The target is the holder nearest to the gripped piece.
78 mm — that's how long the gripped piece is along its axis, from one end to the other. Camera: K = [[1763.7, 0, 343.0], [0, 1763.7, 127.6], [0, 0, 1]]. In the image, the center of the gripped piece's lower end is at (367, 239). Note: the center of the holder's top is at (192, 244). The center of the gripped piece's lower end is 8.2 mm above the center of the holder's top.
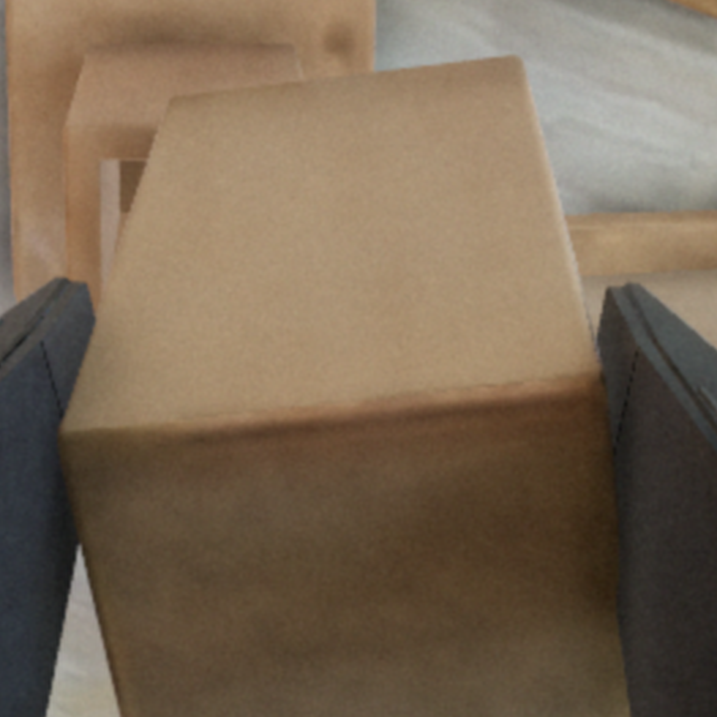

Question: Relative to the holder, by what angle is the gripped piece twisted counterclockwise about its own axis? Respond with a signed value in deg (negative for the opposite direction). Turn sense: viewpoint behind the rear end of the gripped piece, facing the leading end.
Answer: +9
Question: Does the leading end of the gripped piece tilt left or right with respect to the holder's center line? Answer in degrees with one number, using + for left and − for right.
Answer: -6
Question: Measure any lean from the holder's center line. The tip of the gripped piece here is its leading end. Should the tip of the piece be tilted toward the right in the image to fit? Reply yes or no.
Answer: no
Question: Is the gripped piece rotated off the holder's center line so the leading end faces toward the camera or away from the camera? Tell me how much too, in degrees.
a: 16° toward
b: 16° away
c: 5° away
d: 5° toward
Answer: d
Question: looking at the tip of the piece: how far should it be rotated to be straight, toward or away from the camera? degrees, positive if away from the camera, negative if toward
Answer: +5°
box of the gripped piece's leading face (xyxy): [164, 50, 559, 413]
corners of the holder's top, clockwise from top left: (60, 124), (320, 122), (317, 359), (66, 363)
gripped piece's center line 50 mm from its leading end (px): (366, 454)
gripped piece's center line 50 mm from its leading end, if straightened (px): (418, 401)
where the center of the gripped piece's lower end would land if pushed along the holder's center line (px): (361, 219)
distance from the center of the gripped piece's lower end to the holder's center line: 21.4 mm
